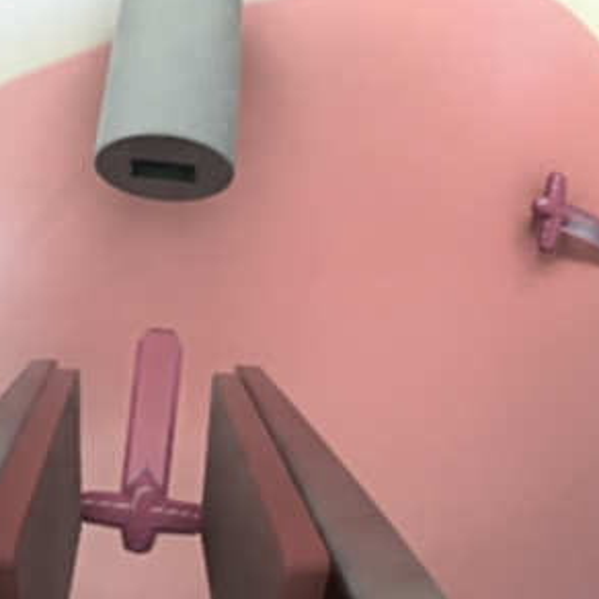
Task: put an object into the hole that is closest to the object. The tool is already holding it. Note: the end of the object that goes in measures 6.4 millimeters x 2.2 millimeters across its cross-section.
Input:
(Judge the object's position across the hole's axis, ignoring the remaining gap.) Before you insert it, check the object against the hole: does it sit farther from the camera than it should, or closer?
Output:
Farther

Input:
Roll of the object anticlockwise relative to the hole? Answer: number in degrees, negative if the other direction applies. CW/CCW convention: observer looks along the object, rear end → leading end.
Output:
0

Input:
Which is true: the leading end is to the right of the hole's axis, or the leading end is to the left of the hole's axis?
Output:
Right

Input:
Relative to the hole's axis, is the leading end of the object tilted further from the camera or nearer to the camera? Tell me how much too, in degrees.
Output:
Nearer, 1 deg

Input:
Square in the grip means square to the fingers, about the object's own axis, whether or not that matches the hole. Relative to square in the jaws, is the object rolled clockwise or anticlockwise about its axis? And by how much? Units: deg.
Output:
0 deg

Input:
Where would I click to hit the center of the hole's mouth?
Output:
x=163, y=171

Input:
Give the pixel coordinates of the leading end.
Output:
x=161, y=330

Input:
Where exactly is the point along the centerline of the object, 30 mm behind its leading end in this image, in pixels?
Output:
x=137, y=545

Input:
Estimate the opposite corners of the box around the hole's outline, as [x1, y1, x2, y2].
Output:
[130, 158, 198, 183]

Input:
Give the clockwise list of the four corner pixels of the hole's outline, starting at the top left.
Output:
x=130, y=158, x=198, y=166, x=195, y=183, x=130, y=176

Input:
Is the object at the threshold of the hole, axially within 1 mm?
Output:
No

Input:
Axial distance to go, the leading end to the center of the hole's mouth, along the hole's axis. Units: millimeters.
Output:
22.9 mm

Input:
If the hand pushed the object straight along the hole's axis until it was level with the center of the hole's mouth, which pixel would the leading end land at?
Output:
x=176, y=186
